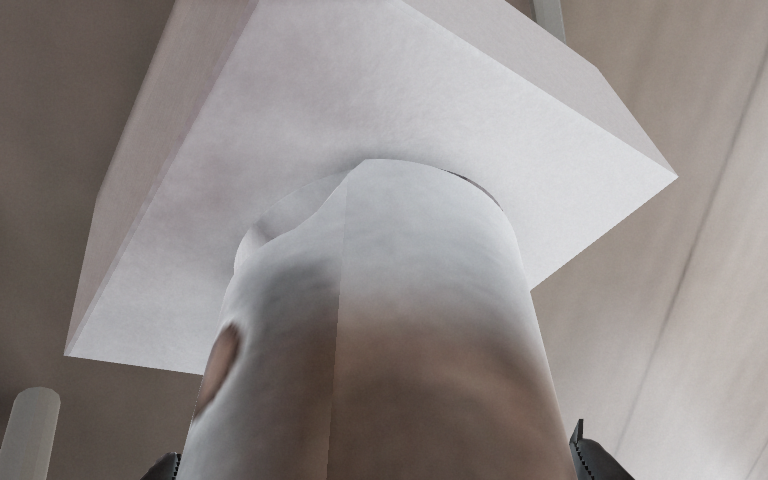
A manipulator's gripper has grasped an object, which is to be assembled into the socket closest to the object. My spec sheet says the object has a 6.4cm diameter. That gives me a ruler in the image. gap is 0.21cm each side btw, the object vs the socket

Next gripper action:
Tilt the object's back end 9 deg right and 8 deg away from the camera, pivoting on its leading end. Move the object 7.4 mm away from the camera. Then slide it straight in.
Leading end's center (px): (378, 273)
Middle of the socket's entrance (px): (375, 267)
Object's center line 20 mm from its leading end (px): (378, 344)
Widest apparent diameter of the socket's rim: 277 px
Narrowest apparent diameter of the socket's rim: 169 px
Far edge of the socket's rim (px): (389, 335)
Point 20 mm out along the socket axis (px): (390, 337)
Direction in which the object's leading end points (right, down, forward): [0.00, -0.69, 0.72]
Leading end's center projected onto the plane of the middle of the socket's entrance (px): (373, 249)
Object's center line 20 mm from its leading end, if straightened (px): (394, 349)
